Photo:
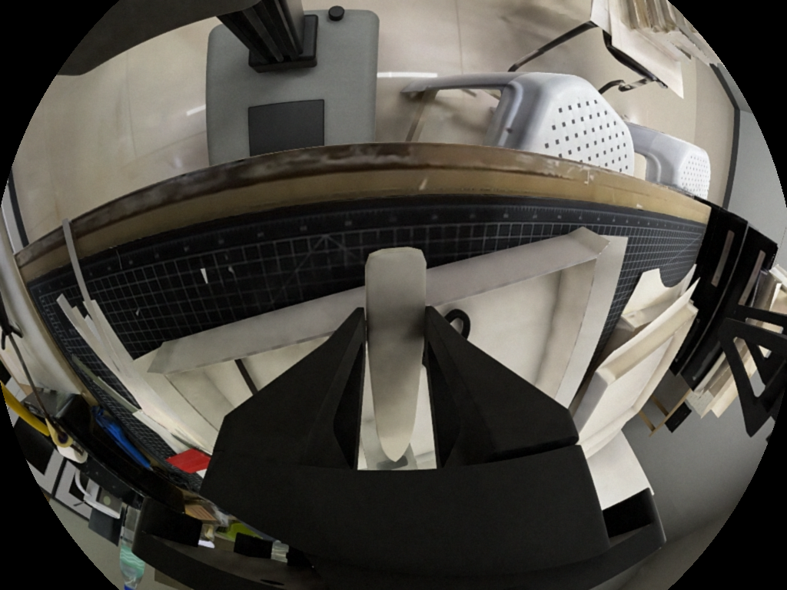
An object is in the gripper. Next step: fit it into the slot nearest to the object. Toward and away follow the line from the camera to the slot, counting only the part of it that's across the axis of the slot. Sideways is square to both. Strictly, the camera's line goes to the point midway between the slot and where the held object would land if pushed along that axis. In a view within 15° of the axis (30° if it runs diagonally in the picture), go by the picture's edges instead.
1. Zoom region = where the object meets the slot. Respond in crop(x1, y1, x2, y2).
crop(350, 410, 450, 510)
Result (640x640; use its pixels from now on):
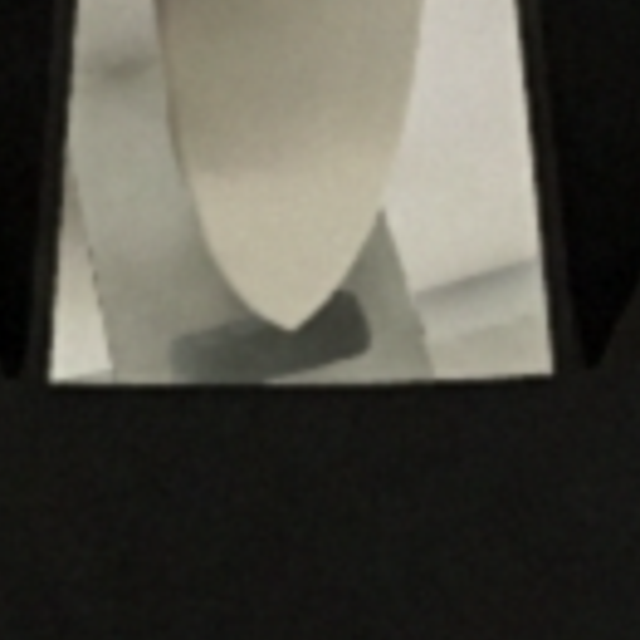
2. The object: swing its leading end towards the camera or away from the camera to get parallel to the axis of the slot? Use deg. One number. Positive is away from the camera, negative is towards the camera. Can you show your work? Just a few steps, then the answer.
Leading end at (288, 318)
50 mm back along its center line: (290, 154)
If it were straight, that would be at (208, 151)
The difference has a component of 33.6 px towards the camera
At about 7.98 px/mm, that's 33.6 / 7.98 = 4.2 mm
Its rear end leans asin(4.2 / 50) = 5° that way, so its leading end points away from the camera
Answer: -5
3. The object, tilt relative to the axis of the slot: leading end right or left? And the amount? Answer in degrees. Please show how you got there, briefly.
Leading end at (288, 318)
50 mm back along its center line: (290, 154)
If it were straight, that would be at (208, 151)
The difference has a component of 72.3 px right
At about 9.31 px/mm, that's 72.3 / 9.31 = 7.8 mm
Its rear end leans asin(7.8 / 50) = 9° that way, so its leading end points left
Answer: Left, 9°
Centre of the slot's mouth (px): (268, 346)
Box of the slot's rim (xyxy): [169, 293, 369, 398]
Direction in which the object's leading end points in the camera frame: [0.00, 0.82, 0.57]
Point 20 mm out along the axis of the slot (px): (239, 292)
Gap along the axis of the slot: 7.8 mm
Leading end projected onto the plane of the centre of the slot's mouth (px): (298, 339)
